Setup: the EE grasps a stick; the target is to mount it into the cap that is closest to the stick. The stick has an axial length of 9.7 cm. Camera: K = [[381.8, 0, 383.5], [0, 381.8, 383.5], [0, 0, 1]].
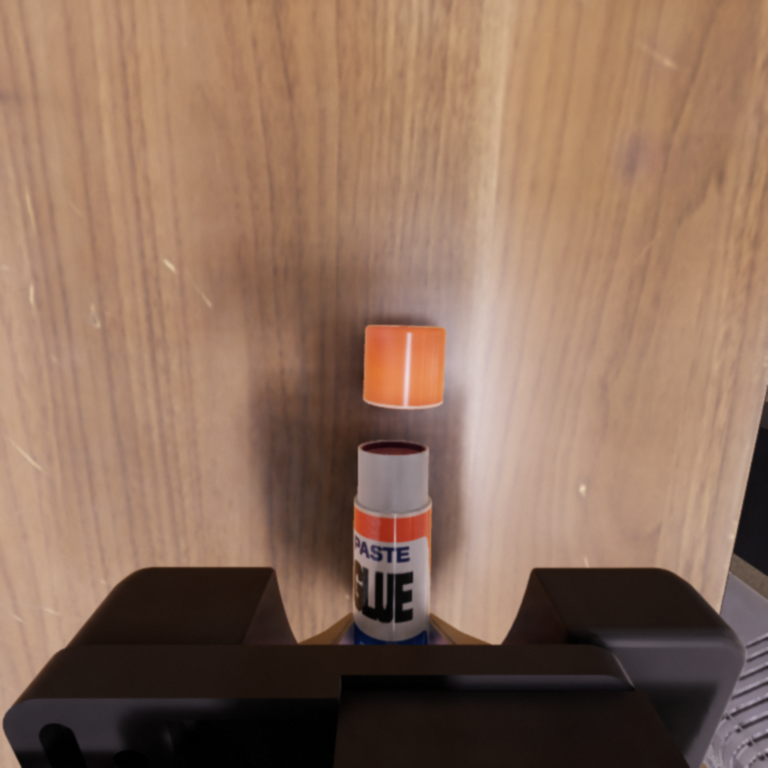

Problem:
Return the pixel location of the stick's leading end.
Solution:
[393, 446]
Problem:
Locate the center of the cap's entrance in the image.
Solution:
[402, 400]
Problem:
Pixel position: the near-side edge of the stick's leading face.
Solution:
[392, 455]
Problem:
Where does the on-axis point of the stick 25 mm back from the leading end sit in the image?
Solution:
[392, 518]
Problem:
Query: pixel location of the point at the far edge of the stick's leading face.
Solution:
[393, 439]
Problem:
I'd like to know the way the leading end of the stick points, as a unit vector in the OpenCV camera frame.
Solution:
[0.01, -1.00, -0.06]
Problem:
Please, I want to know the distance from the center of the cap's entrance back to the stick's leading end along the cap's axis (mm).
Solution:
16
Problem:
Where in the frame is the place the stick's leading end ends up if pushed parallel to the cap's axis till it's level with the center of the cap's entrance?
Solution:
[394, 402]
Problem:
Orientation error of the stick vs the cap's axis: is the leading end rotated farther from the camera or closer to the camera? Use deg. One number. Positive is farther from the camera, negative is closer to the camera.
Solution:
6
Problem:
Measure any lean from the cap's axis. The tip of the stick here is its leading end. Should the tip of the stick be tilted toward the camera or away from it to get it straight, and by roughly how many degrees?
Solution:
Toward the camera, 6°
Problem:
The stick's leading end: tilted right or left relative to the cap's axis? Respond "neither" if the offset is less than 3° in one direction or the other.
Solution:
neither
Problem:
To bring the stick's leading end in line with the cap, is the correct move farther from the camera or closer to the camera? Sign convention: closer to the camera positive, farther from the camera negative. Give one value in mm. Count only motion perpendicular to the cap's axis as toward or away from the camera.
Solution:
-4
